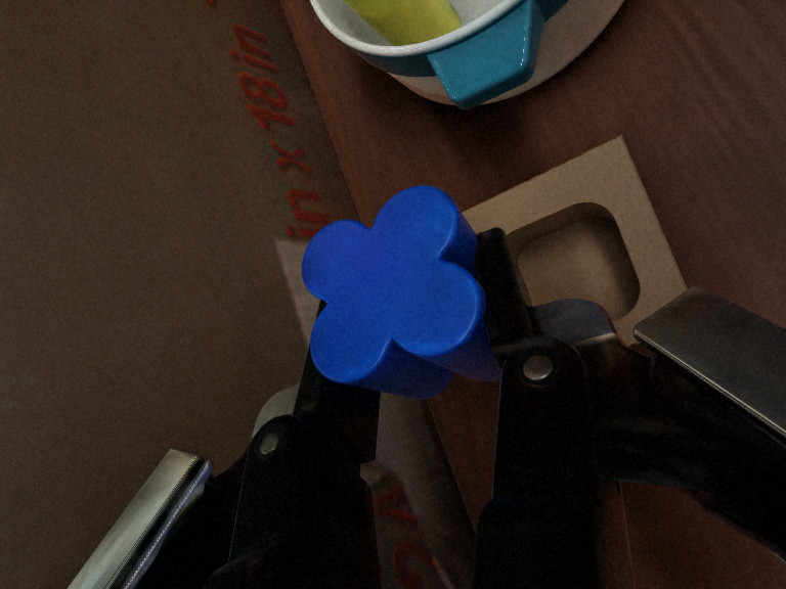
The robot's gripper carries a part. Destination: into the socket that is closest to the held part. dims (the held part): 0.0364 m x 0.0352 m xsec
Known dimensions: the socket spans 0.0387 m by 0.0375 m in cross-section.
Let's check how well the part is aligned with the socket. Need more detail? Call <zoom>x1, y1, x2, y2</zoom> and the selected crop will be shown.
<zoom>250, 109, 730, 589</zoom>
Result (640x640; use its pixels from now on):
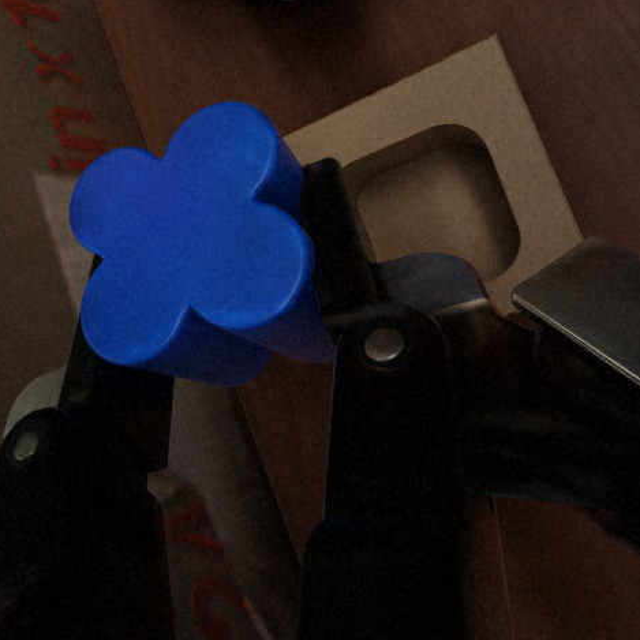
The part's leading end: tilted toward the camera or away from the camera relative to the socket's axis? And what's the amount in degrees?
away, 5 degrees
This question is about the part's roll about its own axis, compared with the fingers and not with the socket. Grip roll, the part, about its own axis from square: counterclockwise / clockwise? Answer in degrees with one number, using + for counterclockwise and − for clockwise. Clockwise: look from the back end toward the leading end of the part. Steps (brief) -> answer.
Across its leading end, its midline runs from (183, 314) to (349, 260)
Square in the fingers, that would run from (183, 315) to (348, 259)
So it's rolled about 0°
Answer: 0
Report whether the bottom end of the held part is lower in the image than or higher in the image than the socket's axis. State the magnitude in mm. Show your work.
Leading end at (262, 288), socket at (415, 217)
Gap along the axis ≈ 36.0 mm
Pushed straight in, it lands at (325, 286)
Its miss has a component of 78.2 px down in the image
Scale that way ≈ 4.11 px/mm
Offset = 78.2 / 4.11 = 19.0 mm
Answer: lower, 19.0 mm
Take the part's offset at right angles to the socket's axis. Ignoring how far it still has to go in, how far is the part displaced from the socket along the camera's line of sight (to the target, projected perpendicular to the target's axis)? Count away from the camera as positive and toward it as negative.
+20.0 mm
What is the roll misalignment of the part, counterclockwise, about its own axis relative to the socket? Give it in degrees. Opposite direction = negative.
1
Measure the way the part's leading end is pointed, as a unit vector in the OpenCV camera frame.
[0.43, 0.28, 0.86]
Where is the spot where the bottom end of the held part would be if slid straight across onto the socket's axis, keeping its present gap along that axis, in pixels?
(371, 201)
